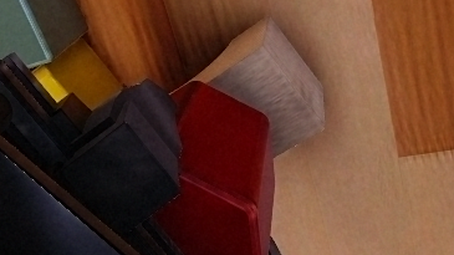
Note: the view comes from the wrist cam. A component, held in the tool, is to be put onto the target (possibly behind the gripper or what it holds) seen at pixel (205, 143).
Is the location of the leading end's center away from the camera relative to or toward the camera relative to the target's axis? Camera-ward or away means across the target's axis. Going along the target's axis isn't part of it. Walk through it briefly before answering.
Leading end at x=202, y=151, target at x=205, y=143
Gap along the axis ≈ 7.7 mm
Pushed straight on, it lands at x=207, y=137
Its miss has a component of 5.7 px toward the camera
Scale that way ≈ 3.04 px/mm
Offset = 5.7 / 3.04 = 1.9 mm
Answer: toward

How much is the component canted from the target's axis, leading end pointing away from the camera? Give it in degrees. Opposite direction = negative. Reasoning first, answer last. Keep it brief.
Leading end at x=202, y=151
30 mm back along its center line: x=179, y=218
If it were straight, that would be at x=179, y=220
The difference has a component of 1.6 px toward the camera
At about 3.62 px/mm, that's 1.6 / 3.62 = 0.4 mm
Its tail end leans asin(0.4 / 30) = 1° that way, so its leading end points away from the camera
Answer: 1
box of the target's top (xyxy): [96, 44, 326, 225]
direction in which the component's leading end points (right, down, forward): [0.18, -0.37, 0.91]
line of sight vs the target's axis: 31°
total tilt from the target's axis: 1°
